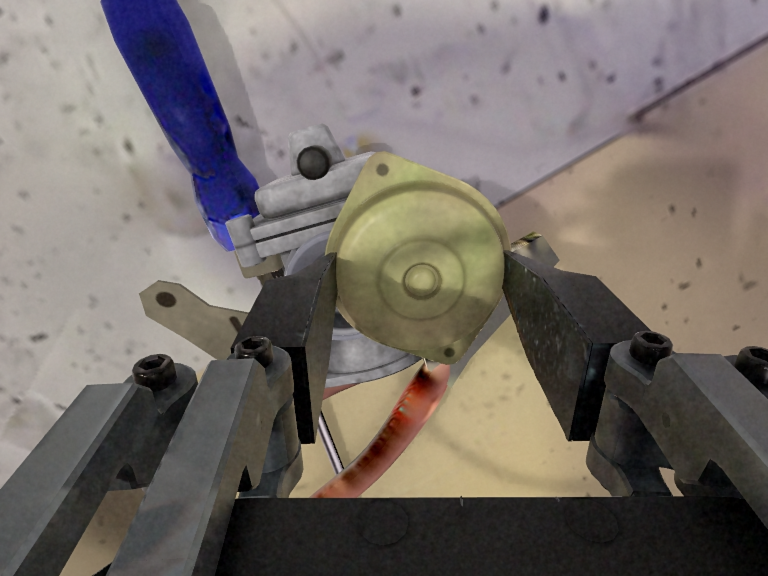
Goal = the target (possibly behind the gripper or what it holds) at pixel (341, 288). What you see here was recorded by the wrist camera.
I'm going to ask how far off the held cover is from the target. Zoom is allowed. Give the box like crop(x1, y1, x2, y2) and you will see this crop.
crop(160, 60, 570, 470)
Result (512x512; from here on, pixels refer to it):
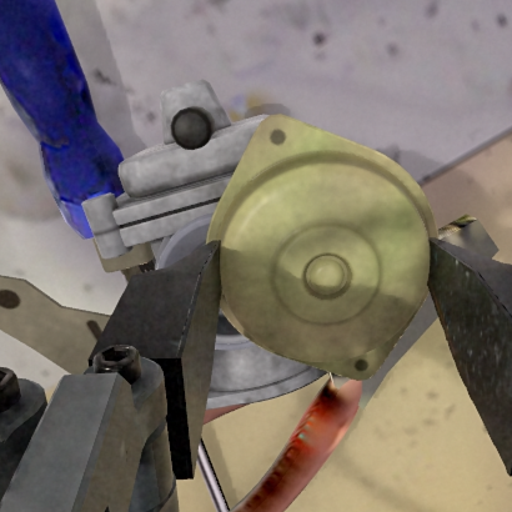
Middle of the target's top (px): [227, 285]
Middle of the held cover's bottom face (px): [322, 258]
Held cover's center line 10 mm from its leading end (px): [326, 274]
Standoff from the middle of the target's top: 5.9 mm
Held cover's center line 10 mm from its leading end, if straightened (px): [326, 271]
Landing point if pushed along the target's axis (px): [319, 251]
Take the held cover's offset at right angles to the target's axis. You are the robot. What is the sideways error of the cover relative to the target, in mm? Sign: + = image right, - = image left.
+22.4 mm
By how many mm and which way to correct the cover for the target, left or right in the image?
22.4 mm left
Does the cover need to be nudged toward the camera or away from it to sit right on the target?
Away from it
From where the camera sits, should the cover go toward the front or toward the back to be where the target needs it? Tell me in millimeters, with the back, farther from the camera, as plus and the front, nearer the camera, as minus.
+7.1 mm
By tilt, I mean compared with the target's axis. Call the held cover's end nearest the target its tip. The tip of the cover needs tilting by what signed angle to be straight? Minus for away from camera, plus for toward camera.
-3°
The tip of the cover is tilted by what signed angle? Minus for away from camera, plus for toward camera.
+3°
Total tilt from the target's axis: 3°
